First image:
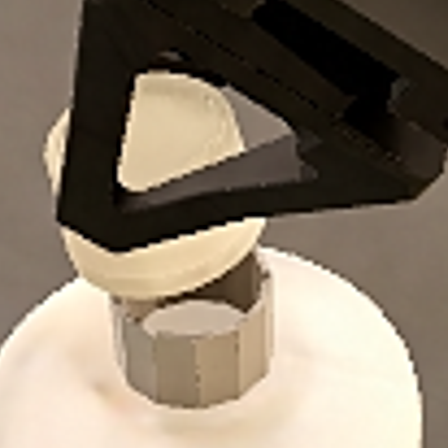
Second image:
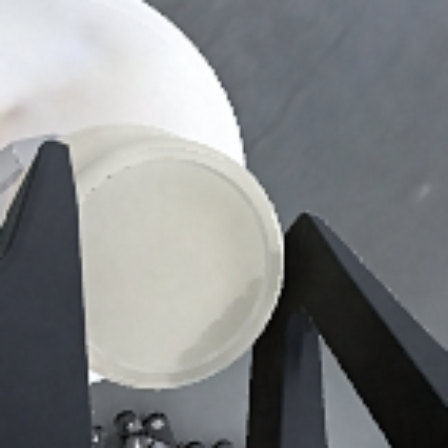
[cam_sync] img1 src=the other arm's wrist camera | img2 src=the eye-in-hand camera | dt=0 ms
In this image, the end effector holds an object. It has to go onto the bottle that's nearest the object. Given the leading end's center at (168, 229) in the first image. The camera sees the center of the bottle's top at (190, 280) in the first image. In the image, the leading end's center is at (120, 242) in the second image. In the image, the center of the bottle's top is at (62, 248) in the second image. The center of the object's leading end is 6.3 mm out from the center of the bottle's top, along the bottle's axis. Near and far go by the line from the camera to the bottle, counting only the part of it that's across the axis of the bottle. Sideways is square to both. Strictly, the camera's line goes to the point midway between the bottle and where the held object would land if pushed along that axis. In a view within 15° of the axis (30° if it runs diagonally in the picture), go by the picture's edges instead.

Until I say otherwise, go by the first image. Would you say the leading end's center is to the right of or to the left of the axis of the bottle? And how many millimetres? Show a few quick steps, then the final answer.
Leading end at (168, 229), bottle at (190, 280)
Gap along the axis ≈ 6.3 mm
Pushed straight on, it lands at (170, 251)
Its miss has a component of 18.2 px to the left
Scale that way ≈ 5.04 px/mm
Offset = 18.2 / 5.04 = 3.6 mm
Answer: 3.6 mm left
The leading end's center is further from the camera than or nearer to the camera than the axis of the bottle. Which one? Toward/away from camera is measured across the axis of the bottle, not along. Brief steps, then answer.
The first image: leading end at (168, 229), bottle at (190, 280)
The second image: leading end at (120, 242), bottle at (62, 248)
Let g be the gap along the axis, d the offset away from the first image's camera, and s the offset to the right in the first image
s ≈ -3.6 mm
In the first image it looks 10.5 mm out along the axis: 0.7 g + 0.72 d = 10.5
In the second image it looks 9.2 mm across the axis (right is positive): 0.9 d - 0.43 s = 9.2
Solving: g = 6.3 mm, d = 8.5 mm
Answer: further
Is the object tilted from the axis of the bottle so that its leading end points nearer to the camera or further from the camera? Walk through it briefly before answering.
If it were straight, the object would be seen about 46° from end-on
It's seen about 49° from end-on
Its tail end leans 49 - 46 = 3° further from the camera, so its leading end points nearer to the camera
Answer: nearer
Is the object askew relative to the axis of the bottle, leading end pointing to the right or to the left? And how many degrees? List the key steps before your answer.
Leading end at (168, 229)
20 mm back along its center line: (145, 153)
If it were straight, that would be at (162, 154)
The difference has a component of 17.1 px to the left
At about 5.24 px/mm, that's 17.1 / 5.24 = 3.3 mm
Its tail end leans asin(3.3 / 20) = 9° that way, so its leading end points to the right
Answer: 9° right
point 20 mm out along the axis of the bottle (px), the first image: (185, 207)
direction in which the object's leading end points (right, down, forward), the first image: [0.14, 0.65, 0.75]
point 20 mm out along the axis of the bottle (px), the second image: (80, 290)
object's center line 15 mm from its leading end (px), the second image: (145, 256)
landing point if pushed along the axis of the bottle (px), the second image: (113, 230)
